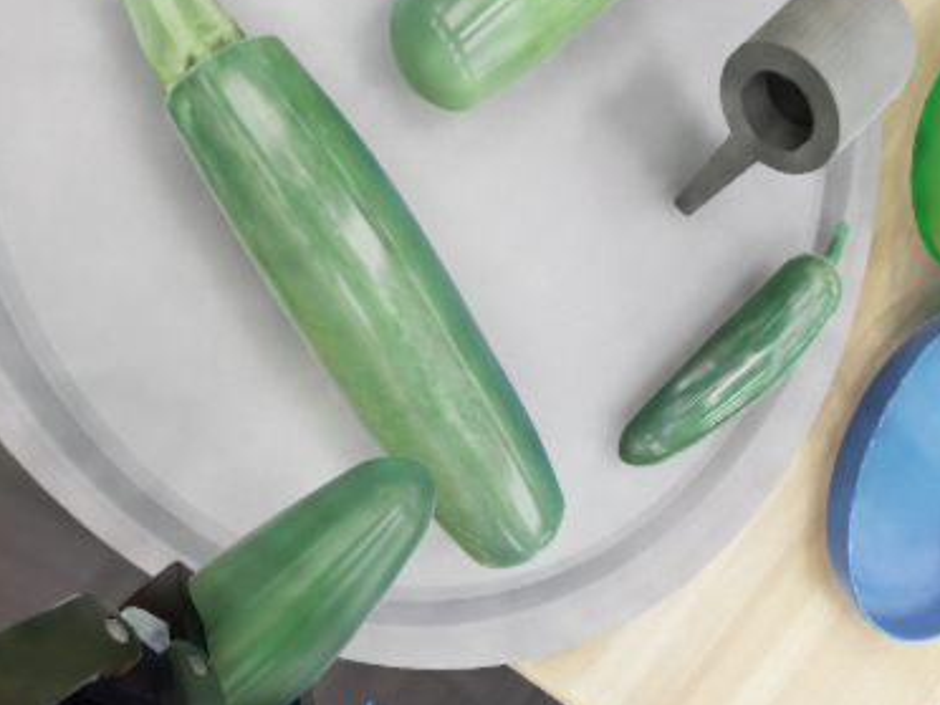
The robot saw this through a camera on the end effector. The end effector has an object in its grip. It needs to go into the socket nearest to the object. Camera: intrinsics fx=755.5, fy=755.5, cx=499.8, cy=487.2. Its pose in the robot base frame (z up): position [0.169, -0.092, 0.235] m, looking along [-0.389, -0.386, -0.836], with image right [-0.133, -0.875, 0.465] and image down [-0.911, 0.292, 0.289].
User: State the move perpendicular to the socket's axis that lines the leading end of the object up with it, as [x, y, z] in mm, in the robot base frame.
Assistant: [-1.5, -0.8, -10.3]
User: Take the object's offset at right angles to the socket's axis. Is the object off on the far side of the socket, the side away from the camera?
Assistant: No
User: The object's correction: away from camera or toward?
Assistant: Away from the camera.
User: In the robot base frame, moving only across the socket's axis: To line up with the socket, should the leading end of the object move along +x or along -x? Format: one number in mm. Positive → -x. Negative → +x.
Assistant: 1.5
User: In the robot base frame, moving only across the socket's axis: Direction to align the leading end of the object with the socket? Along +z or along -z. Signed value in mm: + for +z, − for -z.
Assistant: -10.3
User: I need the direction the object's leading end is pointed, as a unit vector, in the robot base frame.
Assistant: [0.51, -0.86, 0.08]
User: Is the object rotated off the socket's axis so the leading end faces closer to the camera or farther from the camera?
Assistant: closer
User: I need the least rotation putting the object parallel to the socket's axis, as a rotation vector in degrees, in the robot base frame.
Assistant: [4, 2, -2]
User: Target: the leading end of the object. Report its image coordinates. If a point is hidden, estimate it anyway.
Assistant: (426, 465)
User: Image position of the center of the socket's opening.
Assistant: (776, 112)
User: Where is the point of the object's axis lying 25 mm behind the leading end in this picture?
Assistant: (349, 539)
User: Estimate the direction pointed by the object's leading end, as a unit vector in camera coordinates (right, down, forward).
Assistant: [0.72, -0.69, 0.06]
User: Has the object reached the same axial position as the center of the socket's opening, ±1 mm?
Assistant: no
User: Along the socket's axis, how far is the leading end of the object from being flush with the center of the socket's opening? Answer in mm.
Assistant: 139.4 mm
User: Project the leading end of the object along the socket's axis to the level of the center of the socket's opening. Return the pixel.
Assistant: (804, 101)
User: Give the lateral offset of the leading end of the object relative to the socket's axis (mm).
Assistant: 10.4
